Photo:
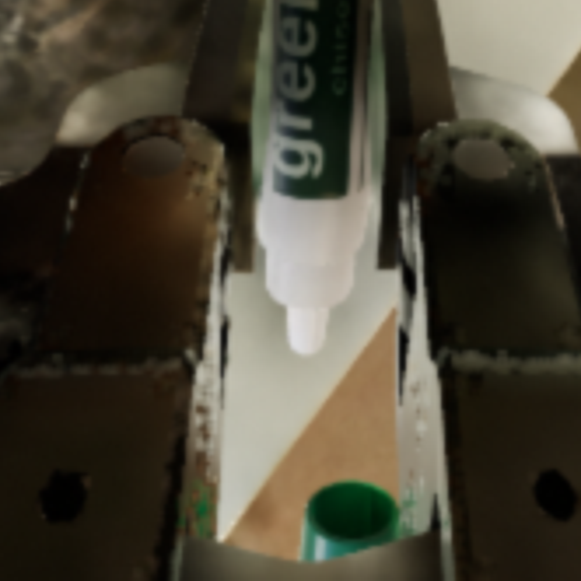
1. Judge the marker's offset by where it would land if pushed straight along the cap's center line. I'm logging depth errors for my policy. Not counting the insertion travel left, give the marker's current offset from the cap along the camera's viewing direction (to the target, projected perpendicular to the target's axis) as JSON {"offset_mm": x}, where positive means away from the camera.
{"offset_mm": -5.7}
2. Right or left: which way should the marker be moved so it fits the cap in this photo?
right
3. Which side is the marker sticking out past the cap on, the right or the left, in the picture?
left
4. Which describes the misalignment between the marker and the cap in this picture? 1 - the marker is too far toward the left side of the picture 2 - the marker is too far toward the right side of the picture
1
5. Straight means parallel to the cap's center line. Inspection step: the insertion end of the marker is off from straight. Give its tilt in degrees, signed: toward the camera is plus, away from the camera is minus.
-12°
